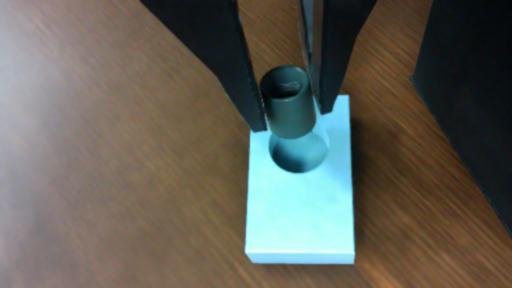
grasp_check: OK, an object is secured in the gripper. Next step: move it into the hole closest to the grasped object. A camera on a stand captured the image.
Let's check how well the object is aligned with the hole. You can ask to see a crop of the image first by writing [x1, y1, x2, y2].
[240, 70, 390, 220]
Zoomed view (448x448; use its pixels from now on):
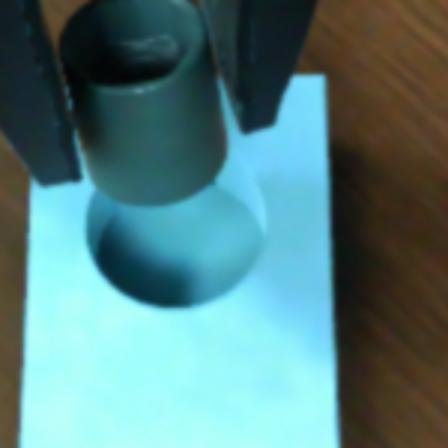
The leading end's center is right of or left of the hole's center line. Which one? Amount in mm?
0.7 mm left
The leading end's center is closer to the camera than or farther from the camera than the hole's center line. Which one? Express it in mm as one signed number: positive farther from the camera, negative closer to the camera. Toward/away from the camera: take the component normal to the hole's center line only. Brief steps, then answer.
Leading end at (156, 154), hole at (175, 223)
Gap along the axis ≈ 14.1 mm
Pushed straight in, it lands at (166, 205)
Its miss has a component of 18.5 px farther from the camera
Scale that way ≈ 7.69 px/mm
Offset = 18.5 / 7.69 = 2.4 mm
So: 2.4
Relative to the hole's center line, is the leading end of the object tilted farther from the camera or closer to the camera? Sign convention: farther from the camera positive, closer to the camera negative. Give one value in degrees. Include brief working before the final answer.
If it were straight, the object would be seen about 26° from end-on
It's seen about 41° from end-on
Its upper end leans 41 - 26 = 15° farther from the camera, so its leading end points closer to the camera
So: -15
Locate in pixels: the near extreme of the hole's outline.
(190, 307)
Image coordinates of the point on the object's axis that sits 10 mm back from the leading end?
(144, 93)
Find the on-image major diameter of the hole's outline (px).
182
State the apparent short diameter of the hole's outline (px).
166
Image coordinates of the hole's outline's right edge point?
(265, 207)
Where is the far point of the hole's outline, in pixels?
(160, 142)
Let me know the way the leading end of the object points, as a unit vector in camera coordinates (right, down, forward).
[0.18, 0.62, 0.77]
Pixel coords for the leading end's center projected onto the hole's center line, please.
(166, 172)
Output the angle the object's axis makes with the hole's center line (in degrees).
15
